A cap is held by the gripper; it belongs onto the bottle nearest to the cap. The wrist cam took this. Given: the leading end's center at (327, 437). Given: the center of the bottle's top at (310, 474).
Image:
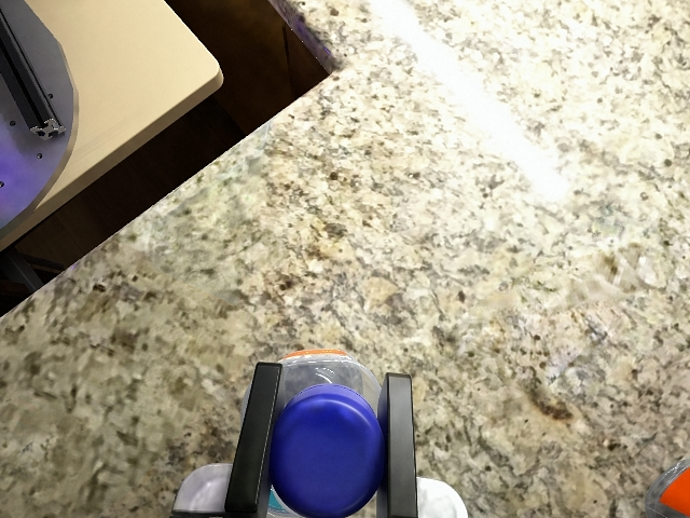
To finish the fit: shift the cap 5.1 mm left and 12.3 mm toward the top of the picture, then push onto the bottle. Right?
No. That move goes the wrong way. Move the cap 5.1 mm left and 12.3 mm toward the bottom of the picture. Then guide it straight on.
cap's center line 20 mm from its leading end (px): (326, 456)
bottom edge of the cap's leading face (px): (327, 494)
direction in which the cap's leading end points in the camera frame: [-0.02, 0.17, 0.99]
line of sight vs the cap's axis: 13°
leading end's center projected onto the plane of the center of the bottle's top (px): (327, 431)
